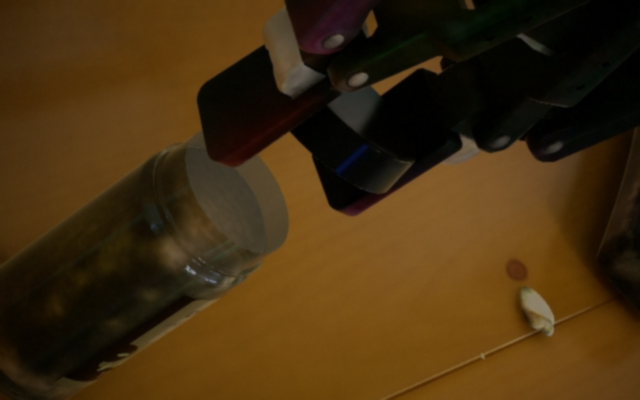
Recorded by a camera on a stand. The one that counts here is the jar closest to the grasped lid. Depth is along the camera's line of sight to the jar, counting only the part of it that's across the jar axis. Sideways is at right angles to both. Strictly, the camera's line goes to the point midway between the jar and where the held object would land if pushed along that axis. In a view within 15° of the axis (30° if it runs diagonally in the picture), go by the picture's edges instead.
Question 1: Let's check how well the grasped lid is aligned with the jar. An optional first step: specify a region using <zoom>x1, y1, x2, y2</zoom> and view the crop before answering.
<zoom>60, 0, 420, 360</zoom>
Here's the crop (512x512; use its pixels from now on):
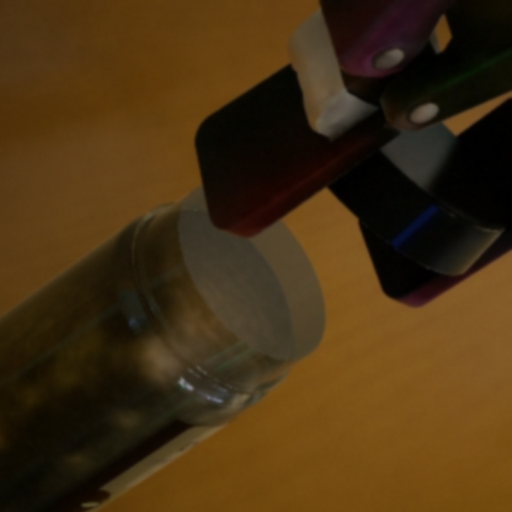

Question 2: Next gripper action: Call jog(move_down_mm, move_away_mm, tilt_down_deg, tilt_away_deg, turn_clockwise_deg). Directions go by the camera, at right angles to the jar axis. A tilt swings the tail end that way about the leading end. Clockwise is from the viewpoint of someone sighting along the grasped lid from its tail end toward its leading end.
jog(0.4, 1.9, 11, -15, 0)
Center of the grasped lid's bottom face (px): (373, 184)
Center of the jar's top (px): (253, 271)
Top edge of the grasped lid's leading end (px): (283, 95)
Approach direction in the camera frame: [-0.70, 0.48, 0.53]
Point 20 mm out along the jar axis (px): (332, 215)
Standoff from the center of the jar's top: 3.1 cm
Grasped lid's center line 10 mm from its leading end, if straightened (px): (414, 155)
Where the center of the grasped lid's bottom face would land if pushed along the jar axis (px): (246, 272)
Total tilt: 18°
